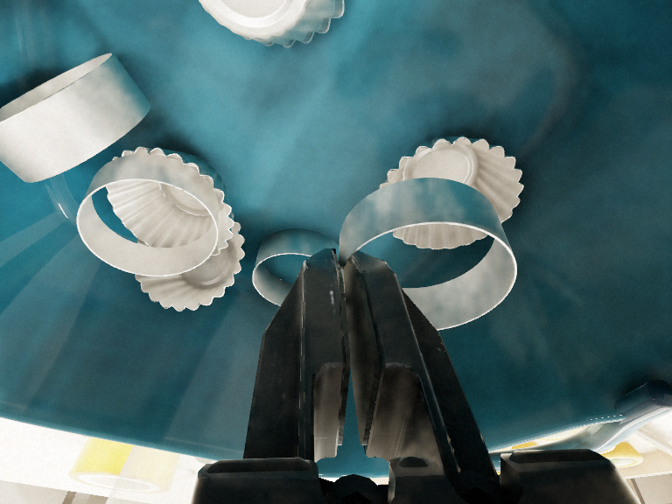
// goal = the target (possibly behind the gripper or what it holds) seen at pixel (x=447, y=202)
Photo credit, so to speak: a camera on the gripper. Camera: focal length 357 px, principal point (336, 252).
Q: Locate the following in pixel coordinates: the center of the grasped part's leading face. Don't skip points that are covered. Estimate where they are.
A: (416, 241)

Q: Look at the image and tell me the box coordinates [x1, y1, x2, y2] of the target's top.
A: [377, 138, 523, 250]

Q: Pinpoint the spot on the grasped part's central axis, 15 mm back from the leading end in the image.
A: (422, 280)

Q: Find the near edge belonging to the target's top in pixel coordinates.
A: (438, 140)

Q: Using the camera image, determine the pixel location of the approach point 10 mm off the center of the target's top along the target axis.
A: (451, 219)

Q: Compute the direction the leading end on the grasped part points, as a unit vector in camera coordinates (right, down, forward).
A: [0.04, -0.73, 0.69]

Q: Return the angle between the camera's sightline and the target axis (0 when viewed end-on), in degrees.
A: 41°

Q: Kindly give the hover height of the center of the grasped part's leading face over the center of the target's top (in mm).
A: 31.4 mm

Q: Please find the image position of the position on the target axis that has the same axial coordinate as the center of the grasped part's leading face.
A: (462, 263)

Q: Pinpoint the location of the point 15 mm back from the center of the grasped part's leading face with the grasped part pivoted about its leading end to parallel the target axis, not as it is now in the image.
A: (421, 280)

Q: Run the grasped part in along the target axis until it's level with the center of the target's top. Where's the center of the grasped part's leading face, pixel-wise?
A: (408, 181)

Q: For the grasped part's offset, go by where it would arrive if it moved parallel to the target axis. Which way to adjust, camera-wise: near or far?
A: Far.

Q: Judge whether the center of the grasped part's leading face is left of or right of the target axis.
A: left
